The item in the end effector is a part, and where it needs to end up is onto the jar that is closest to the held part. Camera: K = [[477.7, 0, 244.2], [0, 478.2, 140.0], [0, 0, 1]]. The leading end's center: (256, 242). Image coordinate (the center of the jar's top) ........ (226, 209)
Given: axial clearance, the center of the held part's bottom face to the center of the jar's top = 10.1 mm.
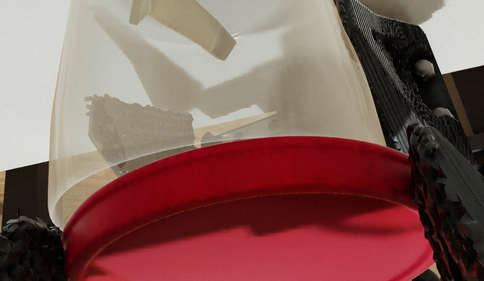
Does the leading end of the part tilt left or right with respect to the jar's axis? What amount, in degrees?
1° right
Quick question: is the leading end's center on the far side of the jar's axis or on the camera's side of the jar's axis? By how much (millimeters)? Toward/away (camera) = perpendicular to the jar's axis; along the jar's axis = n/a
1.0 mm to the far side
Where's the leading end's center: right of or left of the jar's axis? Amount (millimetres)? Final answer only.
6.8 mm right
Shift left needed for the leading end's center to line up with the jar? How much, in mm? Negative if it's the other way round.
6.8
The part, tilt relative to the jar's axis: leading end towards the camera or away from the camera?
away
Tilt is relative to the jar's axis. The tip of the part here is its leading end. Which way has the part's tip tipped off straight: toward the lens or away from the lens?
Away from the lens, by 10°.
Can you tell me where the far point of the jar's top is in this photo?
(234, 245)
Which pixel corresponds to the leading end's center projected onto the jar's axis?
(230, 245)
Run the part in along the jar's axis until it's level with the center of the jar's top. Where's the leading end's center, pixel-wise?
(250, 206)
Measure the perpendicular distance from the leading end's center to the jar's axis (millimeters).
6.9
